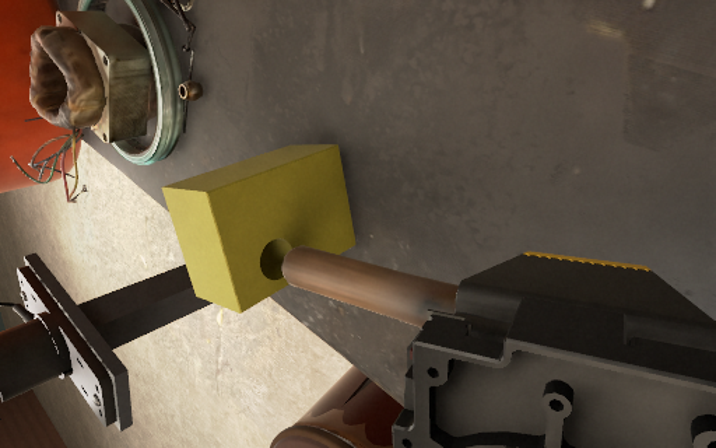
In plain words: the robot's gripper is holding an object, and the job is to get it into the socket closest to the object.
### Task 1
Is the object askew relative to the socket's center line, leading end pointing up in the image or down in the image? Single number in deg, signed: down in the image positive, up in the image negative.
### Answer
-2

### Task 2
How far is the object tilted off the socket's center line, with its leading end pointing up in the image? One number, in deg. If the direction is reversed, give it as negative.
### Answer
2

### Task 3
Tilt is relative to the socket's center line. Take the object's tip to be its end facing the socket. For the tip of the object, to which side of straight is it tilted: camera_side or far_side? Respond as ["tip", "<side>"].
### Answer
["tip", "camera_side"]

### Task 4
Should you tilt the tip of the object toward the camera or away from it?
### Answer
away

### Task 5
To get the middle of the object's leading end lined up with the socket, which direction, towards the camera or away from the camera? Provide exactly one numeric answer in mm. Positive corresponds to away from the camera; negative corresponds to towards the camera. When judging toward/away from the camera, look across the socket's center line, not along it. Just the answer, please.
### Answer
-5.4

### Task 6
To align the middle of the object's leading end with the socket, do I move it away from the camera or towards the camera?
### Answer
towards

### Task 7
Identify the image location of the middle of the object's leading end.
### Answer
(292, 263)

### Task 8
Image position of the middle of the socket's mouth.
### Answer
(277, 259)

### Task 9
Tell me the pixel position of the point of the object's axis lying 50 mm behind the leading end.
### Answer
(367, 285)

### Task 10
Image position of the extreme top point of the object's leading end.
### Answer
(297, 247)

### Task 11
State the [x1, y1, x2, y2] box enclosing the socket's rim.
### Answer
[260, 238, 293, 280]

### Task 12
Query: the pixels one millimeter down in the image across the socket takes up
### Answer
1.9

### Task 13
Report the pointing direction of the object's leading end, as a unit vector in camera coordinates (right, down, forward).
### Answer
[-0.79, -0.16, 0.60]

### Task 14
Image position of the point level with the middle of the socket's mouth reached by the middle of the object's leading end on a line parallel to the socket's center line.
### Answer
(284, 261)

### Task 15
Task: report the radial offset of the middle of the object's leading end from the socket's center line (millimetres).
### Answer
5.5 mm
